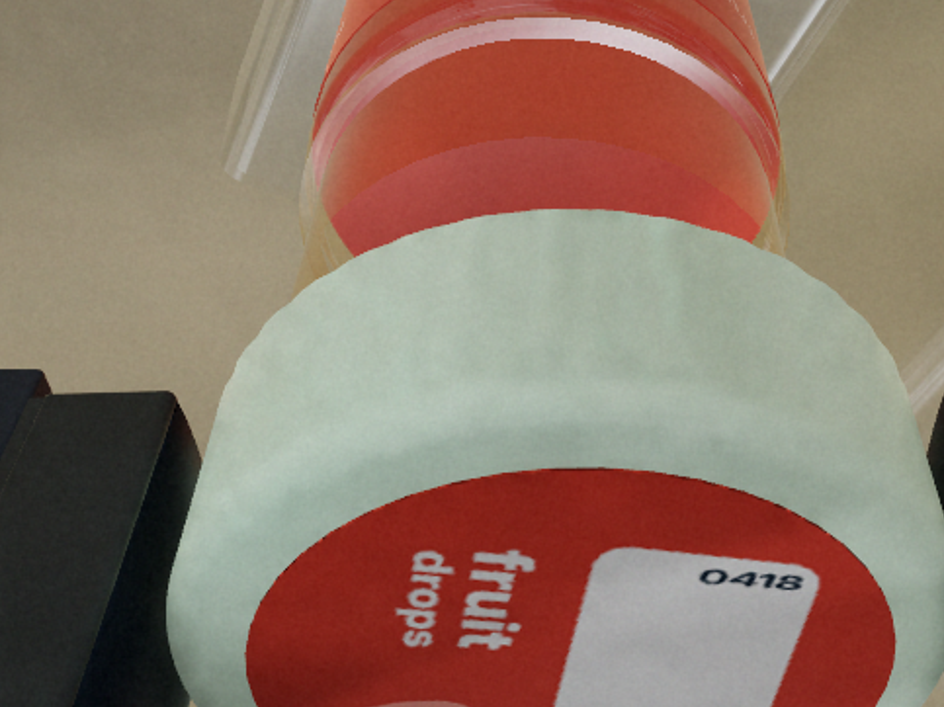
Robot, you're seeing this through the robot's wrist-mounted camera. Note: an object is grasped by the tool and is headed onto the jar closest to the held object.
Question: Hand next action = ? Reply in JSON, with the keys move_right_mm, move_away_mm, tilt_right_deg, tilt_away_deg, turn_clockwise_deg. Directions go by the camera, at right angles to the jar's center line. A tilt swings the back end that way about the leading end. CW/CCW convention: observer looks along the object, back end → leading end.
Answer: {"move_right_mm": -2.2, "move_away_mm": 2.7, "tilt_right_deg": -1, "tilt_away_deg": 0, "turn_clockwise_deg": 0}
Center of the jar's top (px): (546,349)
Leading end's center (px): (569,480)
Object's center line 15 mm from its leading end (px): (570,642)
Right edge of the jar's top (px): (797,353)
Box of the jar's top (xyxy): [290, 135, 794, 509]
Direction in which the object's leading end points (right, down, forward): [-0.04, -0.64, 0.76]
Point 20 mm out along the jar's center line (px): (541,520)
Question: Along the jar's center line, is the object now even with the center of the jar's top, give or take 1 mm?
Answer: No
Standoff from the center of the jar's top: 18.1 mm
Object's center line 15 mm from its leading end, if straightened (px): (568,643)
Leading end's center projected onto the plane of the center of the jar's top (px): (570,328)
